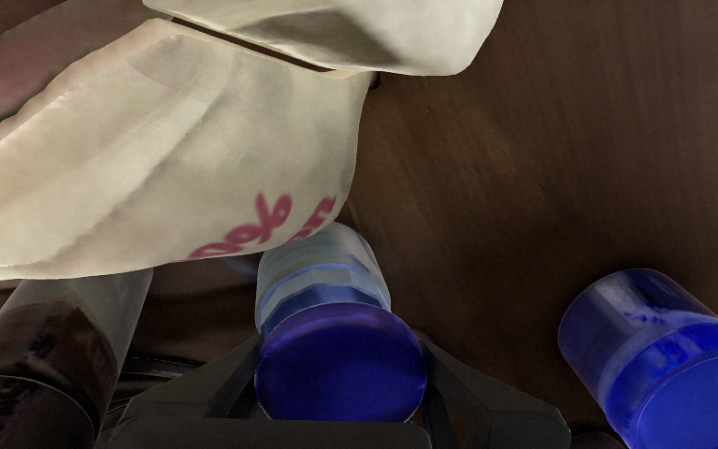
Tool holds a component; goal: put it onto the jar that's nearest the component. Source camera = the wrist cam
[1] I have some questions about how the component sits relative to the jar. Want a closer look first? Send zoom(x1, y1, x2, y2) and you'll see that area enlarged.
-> zoom(220, 169, 500, 449)
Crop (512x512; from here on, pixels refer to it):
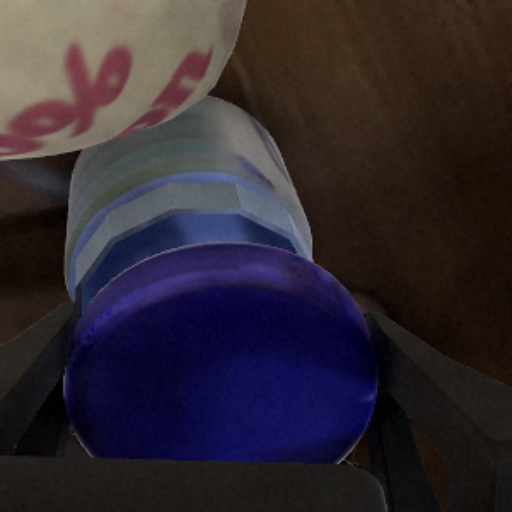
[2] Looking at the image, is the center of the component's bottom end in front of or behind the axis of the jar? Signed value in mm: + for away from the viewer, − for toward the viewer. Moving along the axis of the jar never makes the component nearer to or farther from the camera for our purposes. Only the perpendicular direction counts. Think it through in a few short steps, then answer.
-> Leading end at [223, 355], jar at [198, 310]
Gap along the axis ≈ 16.4 mm
Pushed straight on, it lands at [214, 303]
Its miss has a component of 4.0 px toward the viewer
Scale that way ≈ 3.65 px/mm
Offset = 4.0 / 3.65 = 1.1 mm
Answer: -1.1
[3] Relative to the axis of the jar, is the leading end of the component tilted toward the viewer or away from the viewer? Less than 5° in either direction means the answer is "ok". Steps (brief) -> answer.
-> If it were straight, the component would be seen about 43° from end-on
It's seen about 41° from end-on
Its tail end leans 43 - 41 = 2° toward the viewer, so its leading end points away from the viewer
Answer: ok
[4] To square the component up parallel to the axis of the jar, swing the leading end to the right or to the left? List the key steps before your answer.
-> Leading end at [223, 355]
10 mm back along its center line: [224, 391]
If it were straight, that would be at [230, 392]
The difference has a component of 5.8 px to the left
At about 5.26 px/mm, that's 5.8 / 5.26 = 1.1 mm
Its tail end leans asin(1.1 / 10) = 6° that way, so its leading end points to the right
Answer: left
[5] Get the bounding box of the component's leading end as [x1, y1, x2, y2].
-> [78, 237, 367, 460]
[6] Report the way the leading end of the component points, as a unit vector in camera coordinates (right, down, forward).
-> [-0.04, -0.44, 0.89]
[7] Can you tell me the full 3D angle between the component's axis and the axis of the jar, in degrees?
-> 7°
